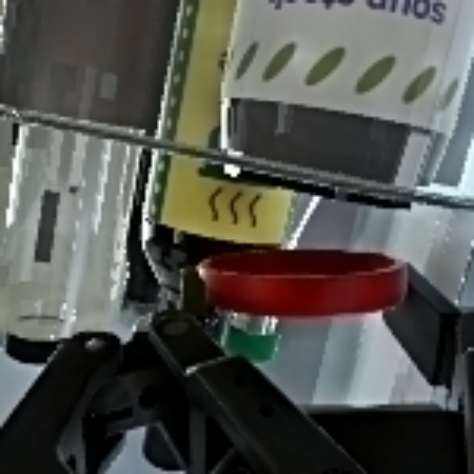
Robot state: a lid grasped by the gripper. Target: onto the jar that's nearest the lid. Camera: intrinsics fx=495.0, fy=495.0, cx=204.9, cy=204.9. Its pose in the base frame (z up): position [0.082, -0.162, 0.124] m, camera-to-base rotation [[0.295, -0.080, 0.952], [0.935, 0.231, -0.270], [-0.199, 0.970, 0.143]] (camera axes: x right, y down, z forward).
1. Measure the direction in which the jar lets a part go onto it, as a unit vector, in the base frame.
[0.00, 0.00, -1.00]
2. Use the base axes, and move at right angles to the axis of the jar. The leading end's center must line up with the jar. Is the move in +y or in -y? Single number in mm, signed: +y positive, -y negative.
0.0
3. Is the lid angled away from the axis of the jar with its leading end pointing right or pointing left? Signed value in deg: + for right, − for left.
-15
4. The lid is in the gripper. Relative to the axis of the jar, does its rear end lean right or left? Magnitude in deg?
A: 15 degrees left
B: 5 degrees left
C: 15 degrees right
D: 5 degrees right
C
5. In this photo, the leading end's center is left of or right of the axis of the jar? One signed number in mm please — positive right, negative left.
0.0
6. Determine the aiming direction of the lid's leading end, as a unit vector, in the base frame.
[0.05, -0.26, -0.97]
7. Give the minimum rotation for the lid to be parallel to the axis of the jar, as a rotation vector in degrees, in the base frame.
[15, 3, 0]
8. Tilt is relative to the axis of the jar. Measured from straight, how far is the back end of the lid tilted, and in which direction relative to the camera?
4°, toward the camera
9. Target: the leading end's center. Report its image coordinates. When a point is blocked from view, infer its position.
[298, 260]
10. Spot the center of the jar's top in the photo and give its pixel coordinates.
[315, 189]
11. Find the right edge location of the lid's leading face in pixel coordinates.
[404, 260]
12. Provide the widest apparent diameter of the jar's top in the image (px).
187
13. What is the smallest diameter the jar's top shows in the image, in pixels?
12
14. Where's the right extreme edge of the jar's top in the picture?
[410, 209]
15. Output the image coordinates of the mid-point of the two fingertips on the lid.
[291, 285]
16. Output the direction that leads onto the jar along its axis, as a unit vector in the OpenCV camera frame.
[0.20, -0.97, -0.14]
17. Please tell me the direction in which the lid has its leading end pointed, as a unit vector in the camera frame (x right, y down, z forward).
[-0.03, -1.00, -0.02]
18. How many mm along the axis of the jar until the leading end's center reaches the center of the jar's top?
23.5 mm
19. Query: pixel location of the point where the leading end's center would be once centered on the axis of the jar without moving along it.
[298, 260]
